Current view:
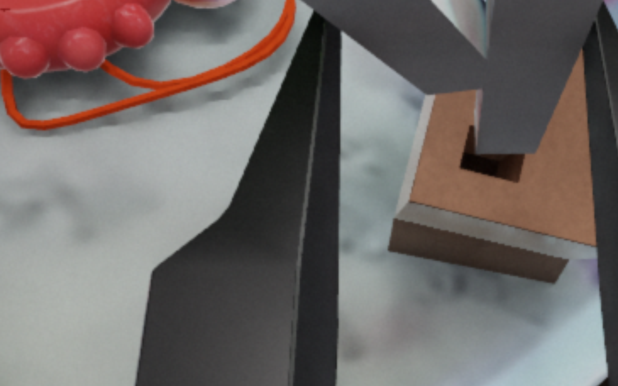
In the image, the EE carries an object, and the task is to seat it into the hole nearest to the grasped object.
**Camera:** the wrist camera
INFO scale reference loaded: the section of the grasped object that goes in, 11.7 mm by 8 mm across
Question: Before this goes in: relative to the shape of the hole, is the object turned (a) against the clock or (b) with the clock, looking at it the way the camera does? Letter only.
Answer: a
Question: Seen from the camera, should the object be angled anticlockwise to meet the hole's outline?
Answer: No
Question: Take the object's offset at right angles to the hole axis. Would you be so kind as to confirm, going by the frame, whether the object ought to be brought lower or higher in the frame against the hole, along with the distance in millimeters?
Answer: Higher, 1.1 mm
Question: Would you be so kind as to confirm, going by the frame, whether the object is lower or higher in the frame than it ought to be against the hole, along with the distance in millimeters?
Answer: Lower, 1.1 mm
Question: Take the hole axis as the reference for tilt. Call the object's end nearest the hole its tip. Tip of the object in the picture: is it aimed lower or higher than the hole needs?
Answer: lower
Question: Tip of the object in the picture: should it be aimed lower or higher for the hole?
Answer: higher
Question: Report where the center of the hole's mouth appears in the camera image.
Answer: (494, 154)
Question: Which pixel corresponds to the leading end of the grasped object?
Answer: (504, 132)
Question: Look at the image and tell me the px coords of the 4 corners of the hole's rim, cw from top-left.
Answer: (469, 124), (528, 140), (518, 183), (459, 168)
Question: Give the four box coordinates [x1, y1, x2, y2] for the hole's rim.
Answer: [459, 124, 528, 183]
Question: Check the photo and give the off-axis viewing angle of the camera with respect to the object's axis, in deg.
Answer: 16°
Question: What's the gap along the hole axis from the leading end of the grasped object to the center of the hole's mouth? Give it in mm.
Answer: Can't tell exactly when looking along the axis: probably 19 to 38 mm. A look from the side would help.
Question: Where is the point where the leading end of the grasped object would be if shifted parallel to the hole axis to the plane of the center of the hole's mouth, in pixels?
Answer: (476, 158)
